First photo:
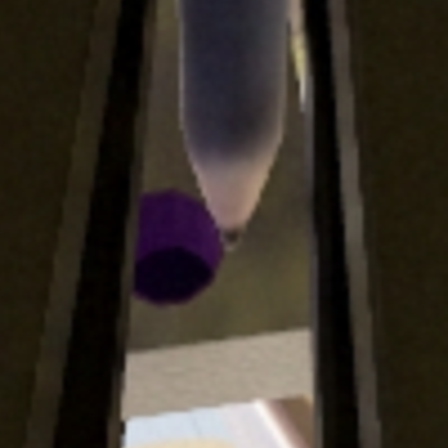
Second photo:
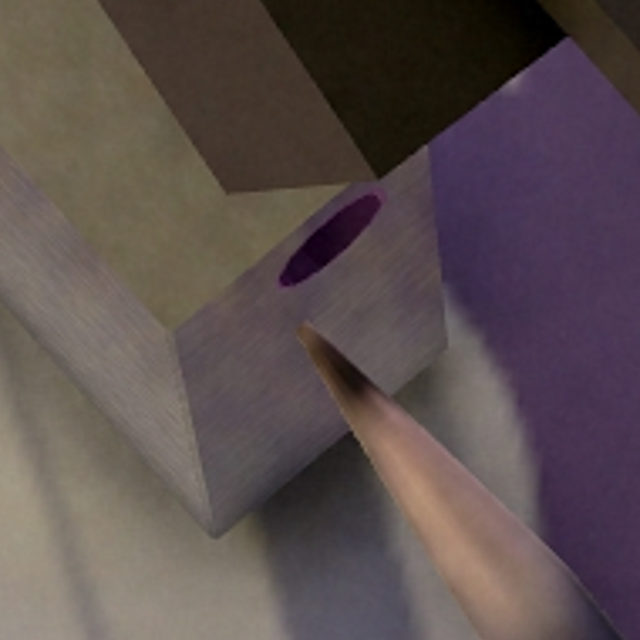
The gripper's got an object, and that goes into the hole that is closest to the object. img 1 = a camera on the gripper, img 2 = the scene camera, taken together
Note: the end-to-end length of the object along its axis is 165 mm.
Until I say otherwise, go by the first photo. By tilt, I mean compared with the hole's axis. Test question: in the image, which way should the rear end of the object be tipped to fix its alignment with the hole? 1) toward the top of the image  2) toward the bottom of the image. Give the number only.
2

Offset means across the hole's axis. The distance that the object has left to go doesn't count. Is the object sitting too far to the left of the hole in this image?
No
